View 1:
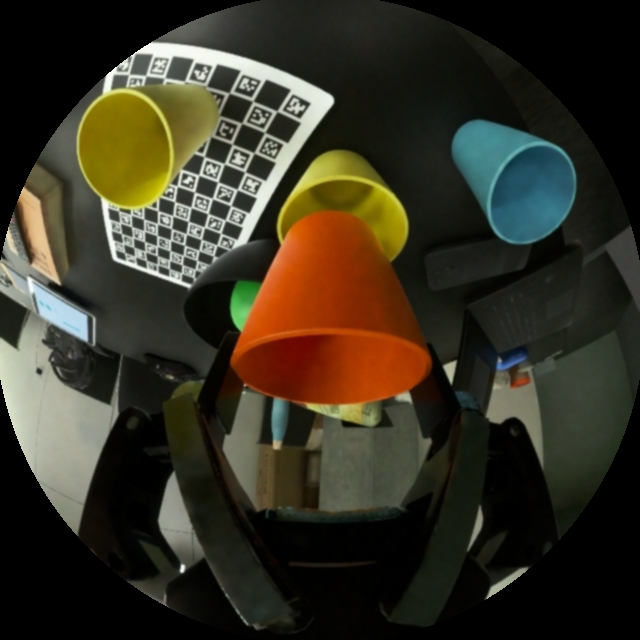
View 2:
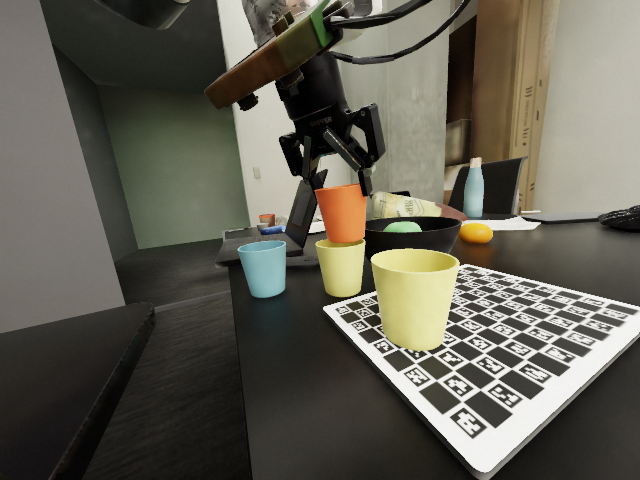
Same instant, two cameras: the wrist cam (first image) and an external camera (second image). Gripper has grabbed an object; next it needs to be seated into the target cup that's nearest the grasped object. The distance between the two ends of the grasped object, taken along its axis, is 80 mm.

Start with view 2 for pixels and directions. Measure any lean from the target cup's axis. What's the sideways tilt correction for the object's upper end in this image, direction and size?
Right, 3.3°
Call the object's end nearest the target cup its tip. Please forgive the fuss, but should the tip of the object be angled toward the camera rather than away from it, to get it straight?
Yes
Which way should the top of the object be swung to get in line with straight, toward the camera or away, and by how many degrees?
Away from the camera, 4.1°
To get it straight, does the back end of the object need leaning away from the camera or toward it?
Away from the camera
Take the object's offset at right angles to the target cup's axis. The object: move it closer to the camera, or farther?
Closer
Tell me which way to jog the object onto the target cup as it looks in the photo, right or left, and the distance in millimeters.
Left, 10.2 millimeters
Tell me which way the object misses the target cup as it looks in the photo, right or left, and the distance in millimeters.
Right, 10.2 millimeters
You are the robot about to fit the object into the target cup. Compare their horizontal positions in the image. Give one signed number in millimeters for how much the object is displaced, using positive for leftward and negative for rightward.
-10.2 mm
